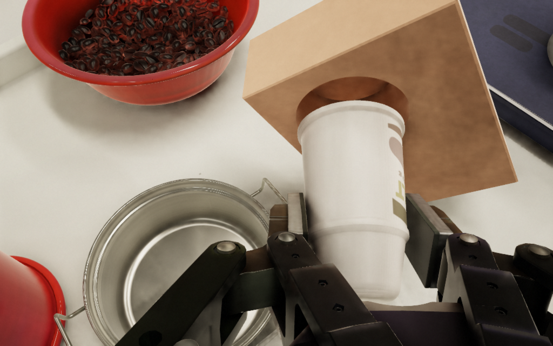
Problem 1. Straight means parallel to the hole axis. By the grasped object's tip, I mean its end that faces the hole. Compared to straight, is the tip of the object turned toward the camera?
Yes
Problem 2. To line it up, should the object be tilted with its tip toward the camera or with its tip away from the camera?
Tilt it 7° with its tip away from the camera.
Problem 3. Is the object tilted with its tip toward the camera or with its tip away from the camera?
It's tilted 7° with its tip toward the camera.
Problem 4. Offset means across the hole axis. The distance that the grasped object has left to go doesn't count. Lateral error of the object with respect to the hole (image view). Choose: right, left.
Left
